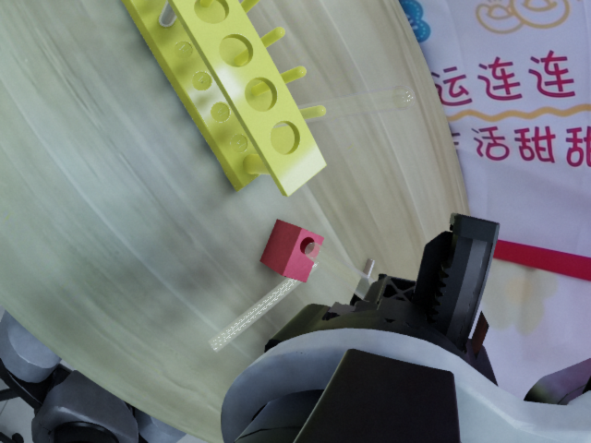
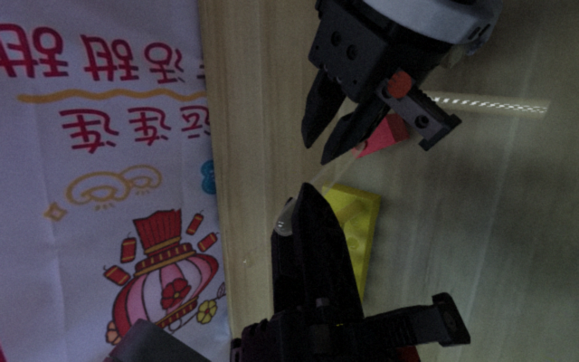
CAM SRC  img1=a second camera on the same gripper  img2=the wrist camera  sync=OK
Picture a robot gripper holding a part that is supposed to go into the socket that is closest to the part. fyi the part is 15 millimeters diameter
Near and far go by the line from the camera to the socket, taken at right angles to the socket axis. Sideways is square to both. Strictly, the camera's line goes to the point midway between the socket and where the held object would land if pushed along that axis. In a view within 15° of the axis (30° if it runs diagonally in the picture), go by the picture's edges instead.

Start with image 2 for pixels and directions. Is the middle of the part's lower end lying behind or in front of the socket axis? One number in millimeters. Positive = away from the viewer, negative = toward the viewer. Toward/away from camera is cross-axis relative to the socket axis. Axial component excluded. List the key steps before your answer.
Image 2: leading end at [357, 144], socket at [360, 143]
Image 1: leading end at [312, 250], socket at [307, 245]
Let g be the gap along the axis, d the offset away from image 2's camera, and s the offset downward in image 2
s ≈ 0.6 mm
In image 2 it looks 2.8 mm out along the axis: 0.44 g + 0.9 d = 2.8
In image 1 it looks 6.0 mm out along the axis: 0.62 g + 0.1 d - 0.78 s = 6.0
Solving: g = 10.8 mm, d = -2.2 mm
=> -2.2
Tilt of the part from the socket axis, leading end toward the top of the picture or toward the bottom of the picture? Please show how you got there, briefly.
Leading end at [357, 144]
50 mm back along its center line: [341, 162]
If it were straight, that would be at [331, 151]
The difference has a component of 13.2 px toward the bottom of the picture
At about 1.18 px/mm, that's 13.2 / 1.18 = 11.2 mm
Its back end leans asin(11.2 / 50) = 13° that way, so its leading end points toward the top of the picture
=> Up
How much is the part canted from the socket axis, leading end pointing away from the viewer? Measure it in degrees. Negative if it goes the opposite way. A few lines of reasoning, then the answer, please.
Leading end at [357, 144]
50 mm back along its center line: [341, 162]
If it were straight, that would be at [331, 151]
The difference has a component of 6.0 px toward the viewer
At about 1.03 px/mm, that's 6.0 / 1.03 = 5.8 mm
Its back end leans asin(5.8 / 50) = 7° that way, so its leading end points away from the viewer
=> 7
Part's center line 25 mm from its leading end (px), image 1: [324, 258]
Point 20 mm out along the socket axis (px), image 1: [320, 251]
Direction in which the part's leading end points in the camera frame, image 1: [-0.31, -0.17, 0.94]
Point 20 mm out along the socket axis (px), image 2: [351, 145]
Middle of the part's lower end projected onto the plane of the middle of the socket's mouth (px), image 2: [362, 143]
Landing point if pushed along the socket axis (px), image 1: [305, 247]
